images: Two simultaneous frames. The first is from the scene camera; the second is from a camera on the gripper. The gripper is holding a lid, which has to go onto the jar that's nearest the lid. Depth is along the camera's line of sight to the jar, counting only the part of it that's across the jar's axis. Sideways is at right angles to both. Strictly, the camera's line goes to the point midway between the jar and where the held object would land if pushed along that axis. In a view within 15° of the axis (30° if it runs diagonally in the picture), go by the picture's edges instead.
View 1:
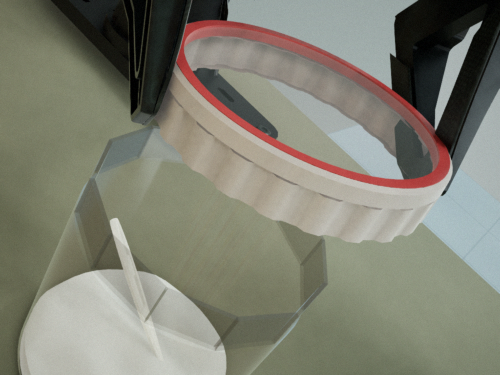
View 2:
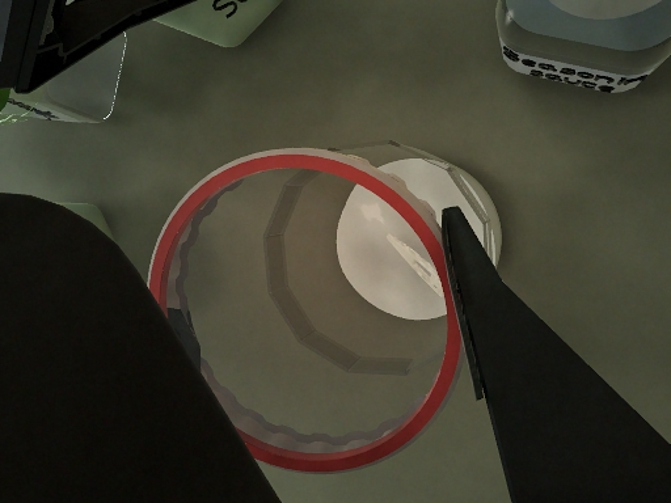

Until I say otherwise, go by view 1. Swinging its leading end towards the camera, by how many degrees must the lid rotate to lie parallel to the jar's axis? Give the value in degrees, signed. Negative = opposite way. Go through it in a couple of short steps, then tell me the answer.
If it were straight, the lid would be seen about 64° from end-on
It's seen about 65° from end-on
Its back end leans 65 - 64 = 1° farther from the camera, so its leading end points closer to the camera
So: -1
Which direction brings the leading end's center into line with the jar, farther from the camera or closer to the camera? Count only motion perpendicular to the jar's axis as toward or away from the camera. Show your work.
View 1: leading end at [291, 140], jar at [218, 212]
View 2: leading end at [311, 304], jar at [367, 261]
Let g be the gap along the axis, d the offset away from view 1's camera, and s the offset to the right in view 1
s ≈ 6.1 mm
In view 1 it looks 29.2 mm out along the axis: 0.81 g + 0.59 d - 0.01 s = 29.2
In view 2 it looks 4.6 mm across the axis (down is positive): 0.8 d - 0.59 s = 4.6
Solving: g = 28.7 mm, d = 10.2 mm
So: Closer
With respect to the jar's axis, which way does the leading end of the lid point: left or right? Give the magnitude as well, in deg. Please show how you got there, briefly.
Leading end at [291, 140]
10 mm back along its center line: [306, 111]
If it were straight, that would be at [309, 113]
The difference has a component of 4.2 px left
At about 3.53 px/mm, that's 4.2 / 3.53 = 1.2 mm
Its back end leans asin(1.2 / 10) = 7° that way, so its leading end points right
So: 7° right
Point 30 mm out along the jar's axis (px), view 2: [335, 275]
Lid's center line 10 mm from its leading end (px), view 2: [300, 314]
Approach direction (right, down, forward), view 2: [0.36, -0.11, 0.93]
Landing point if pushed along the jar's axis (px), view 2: [345, 286]
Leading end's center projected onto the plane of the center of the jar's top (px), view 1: [245, 207]
